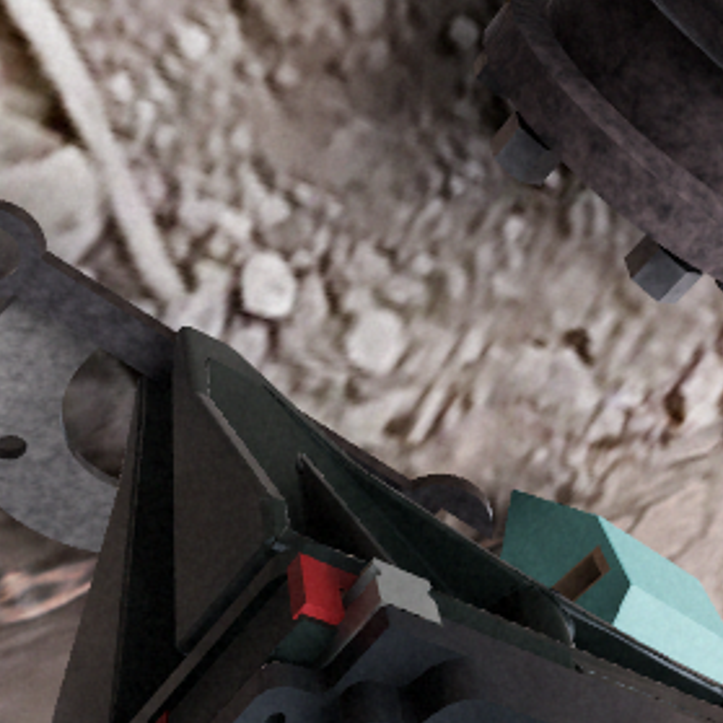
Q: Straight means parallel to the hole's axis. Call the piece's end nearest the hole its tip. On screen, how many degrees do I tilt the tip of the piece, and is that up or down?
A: 2.3°, up

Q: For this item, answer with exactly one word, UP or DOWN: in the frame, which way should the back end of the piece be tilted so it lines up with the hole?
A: DOWN

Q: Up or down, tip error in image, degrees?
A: Down 2.3°

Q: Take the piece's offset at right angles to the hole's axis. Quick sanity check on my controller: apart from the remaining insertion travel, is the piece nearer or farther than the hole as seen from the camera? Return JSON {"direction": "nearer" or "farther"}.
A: {"direction": "nearer"}

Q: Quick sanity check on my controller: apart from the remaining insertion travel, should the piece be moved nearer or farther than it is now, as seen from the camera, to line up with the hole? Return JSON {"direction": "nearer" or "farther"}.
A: {"direction": "farther"}

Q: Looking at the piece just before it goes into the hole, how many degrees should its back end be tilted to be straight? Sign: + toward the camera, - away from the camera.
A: +15.1°

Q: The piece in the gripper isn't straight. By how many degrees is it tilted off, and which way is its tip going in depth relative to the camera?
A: 15.1°, tip toward the camera
